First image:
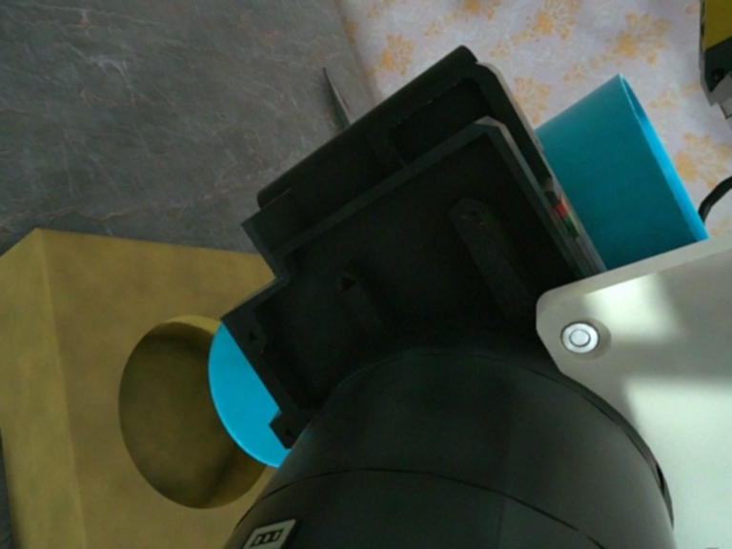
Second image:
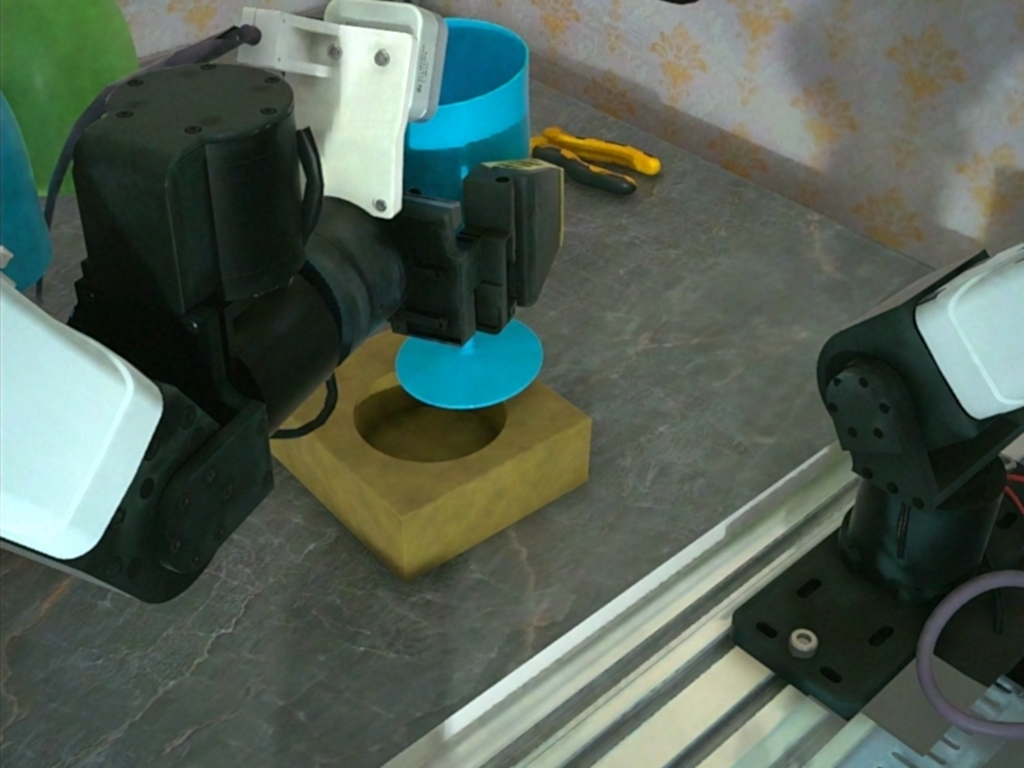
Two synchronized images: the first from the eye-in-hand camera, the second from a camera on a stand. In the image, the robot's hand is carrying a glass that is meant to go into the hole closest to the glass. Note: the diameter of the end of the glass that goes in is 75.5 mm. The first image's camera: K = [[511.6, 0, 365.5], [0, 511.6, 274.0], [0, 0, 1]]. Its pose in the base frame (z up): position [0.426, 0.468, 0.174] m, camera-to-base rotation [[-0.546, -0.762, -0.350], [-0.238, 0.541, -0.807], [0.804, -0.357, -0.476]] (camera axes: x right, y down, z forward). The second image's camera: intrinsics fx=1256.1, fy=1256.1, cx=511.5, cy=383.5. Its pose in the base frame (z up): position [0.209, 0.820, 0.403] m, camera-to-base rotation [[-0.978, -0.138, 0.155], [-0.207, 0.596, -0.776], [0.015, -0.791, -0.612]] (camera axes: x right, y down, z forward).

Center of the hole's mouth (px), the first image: (208, 405)
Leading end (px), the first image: (282, 378)
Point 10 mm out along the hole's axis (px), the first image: (224, 399)
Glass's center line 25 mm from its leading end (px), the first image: (321, 362)
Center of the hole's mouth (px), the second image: (430, 411)
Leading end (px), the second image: (469, 359)
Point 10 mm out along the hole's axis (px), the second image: (430, 396)
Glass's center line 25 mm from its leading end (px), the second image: (464, 321)
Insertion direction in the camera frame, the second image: [-0.01, 0.79, 0.61]
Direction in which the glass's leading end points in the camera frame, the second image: [0.07, 0.75, 0.65]
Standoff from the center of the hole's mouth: 18 mm
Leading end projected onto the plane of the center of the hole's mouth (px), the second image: (469, 387)
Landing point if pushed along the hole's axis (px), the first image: (254, 388)
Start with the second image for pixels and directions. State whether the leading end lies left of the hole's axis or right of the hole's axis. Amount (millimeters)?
20 mm right
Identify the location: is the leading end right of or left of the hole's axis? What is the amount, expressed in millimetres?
20 mm right
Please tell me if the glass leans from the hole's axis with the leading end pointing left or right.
Right
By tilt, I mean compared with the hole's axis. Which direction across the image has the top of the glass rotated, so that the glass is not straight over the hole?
Left
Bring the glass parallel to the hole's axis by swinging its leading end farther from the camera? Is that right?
No
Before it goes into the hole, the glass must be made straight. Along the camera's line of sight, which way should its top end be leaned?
Away from the camera
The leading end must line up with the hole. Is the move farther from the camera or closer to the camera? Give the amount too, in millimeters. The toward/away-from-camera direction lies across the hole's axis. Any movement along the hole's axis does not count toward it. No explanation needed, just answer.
19 mm closer
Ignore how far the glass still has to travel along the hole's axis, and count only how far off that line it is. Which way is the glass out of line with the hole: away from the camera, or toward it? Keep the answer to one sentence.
It is out of line away from the camera.
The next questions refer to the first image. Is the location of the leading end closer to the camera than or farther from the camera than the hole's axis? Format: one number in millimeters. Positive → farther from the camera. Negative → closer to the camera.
28
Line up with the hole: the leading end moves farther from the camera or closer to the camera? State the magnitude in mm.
28 mm closer
